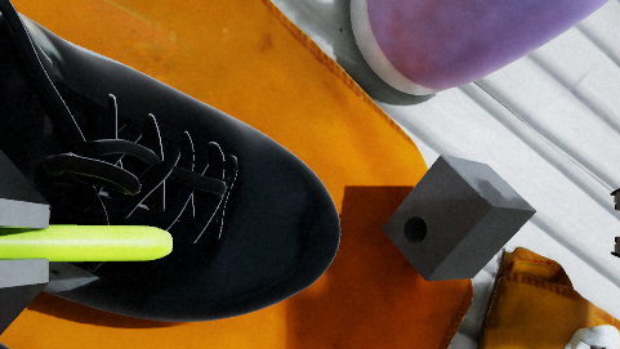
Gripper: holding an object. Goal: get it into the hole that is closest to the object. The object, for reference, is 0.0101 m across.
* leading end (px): x=169, y=243
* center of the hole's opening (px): x=415, y=230
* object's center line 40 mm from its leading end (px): x=23, y=242
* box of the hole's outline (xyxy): [403, 216, 427, 243]
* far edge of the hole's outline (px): x=403, y=229
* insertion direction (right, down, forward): [0.70, 0.01, 0.72]
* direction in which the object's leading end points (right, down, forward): [0.85, 0.01, 0.53]
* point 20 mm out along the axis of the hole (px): x=389, y=228
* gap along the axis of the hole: 136.0 mm
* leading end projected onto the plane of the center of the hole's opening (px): x=421, y=246
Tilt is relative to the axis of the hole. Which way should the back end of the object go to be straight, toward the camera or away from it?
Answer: Toward the camera, by 14°.
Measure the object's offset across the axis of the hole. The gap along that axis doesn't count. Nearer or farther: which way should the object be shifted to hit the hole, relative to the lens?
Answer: Farther
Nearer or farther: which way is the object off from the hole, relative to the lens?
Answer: Nearer
